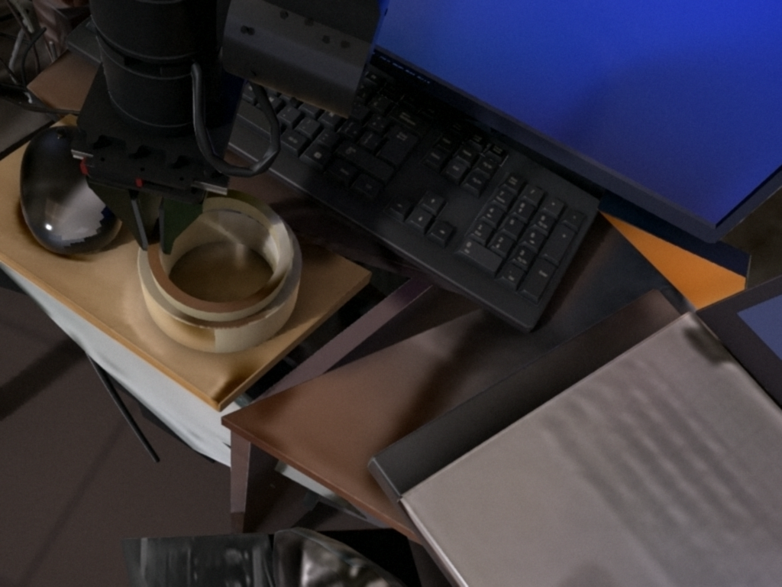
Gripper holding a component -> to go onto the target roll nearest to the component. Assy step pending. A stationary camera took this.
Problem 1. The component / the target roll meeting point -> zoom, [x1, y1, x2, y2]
[40, 120, 370, 450]
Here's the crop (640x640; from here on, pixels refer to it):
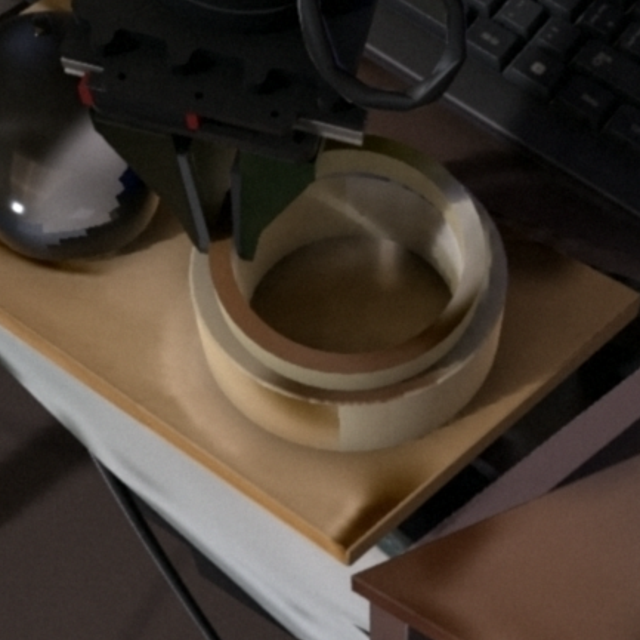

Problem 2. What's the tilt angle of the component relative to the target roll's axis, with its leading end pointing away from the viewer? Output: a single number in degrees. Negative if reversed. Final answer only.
7

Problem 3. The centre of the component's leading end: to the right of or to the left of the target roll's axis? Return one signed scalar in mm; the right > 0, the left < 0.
-0.6

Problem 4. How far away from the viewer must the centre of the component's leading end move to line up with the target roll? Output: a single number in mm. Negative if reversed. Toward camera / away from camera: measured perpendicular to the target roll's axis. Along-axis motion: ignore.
5.6
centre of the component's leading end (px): (351, 267)
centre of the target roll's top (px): (353, 266)
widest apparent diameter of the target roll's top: 319 px
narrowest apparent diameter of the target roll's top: 261 px
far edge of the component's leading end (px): (348, 154)
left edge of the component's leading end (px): (213, 269)
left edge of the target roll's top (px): (187, 268)
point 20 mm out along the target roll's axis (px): (352, 234)
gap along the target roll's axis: 7.9 mm
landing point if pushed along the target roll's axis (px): (351, 279)
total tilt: 7°
